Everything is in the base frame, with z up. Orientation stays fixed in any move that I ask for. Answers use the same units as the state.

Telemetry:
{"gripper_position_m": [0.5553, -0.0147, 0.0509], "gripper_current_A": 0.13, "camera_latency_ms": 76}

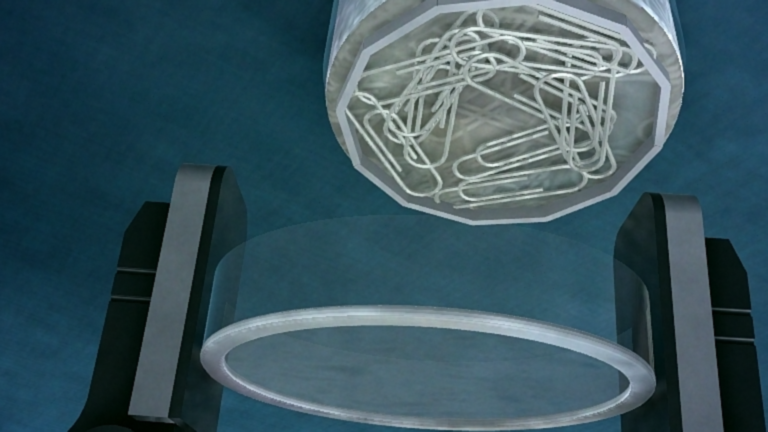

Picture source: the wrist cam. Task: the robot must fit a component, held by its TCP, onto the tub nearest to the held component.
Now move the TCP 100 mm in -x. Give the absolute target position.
[0.4553, -0.0147, 0.0509]
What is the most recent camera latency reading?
76 ms
